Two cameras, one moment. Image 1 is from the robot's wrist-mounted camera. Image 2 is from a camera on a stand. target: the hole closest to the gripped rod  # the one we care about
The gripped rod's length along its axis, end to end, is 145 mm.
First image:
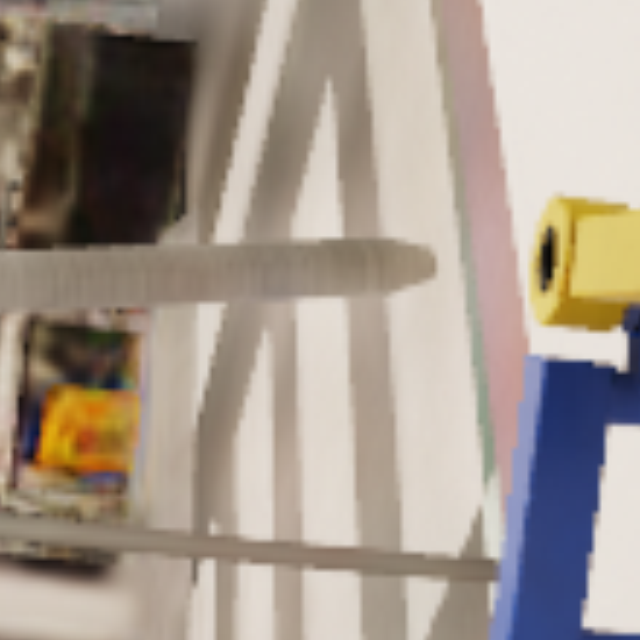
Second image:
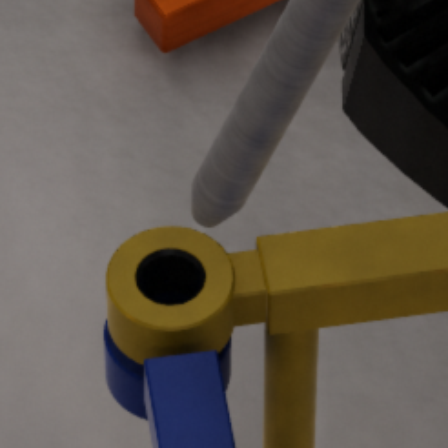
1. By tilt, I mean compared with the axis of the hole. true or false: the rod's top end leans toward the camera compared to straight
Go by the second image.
true

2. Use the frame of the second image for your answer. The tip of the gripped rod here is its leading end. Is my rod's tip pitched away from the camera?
Yes.

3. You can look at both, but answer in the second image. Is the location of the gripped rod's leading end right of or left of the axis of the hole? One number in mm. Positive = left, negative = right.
-4

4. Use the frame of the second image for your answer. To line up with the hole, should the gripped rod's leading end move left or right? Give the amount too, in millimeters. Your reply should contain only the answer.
Left, 4 mm

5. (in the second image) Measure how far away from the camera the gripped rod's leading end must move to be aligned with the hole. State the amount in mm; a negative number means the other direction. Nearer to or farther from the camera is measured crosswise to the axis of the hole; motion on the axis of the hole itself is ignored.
2

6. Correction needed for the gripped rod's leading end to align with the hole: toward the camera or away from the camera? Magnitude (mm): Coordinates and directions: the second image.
Away, 2 mm

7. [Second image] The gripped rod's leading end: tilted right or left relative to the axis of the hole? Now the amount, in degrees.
Left, 15°

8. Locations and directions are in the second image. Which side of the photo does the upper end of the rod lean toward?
The right.
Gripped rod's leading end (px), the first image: (430, 264)
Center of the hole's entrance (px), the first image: (547, 259)
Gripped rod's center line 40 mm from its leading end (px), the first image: (60, 279)
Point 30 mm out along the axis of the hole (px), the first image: (270, 226)
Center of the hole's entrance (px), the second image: (170, 276)
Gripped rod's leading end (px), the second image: (206, 213)
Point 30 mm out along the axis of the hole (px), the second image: (168, 105)
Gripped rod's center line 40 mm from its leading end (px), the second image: (314, 18)
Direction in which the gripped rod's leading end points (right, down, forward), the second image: [-0.28, 0.45, 0.85]
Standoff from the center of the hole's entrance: 13 mm
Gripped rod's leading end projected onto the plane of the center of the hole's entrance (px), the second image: (206, 287)
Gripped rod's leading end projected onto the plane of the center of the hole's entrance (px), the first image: (554, 278)
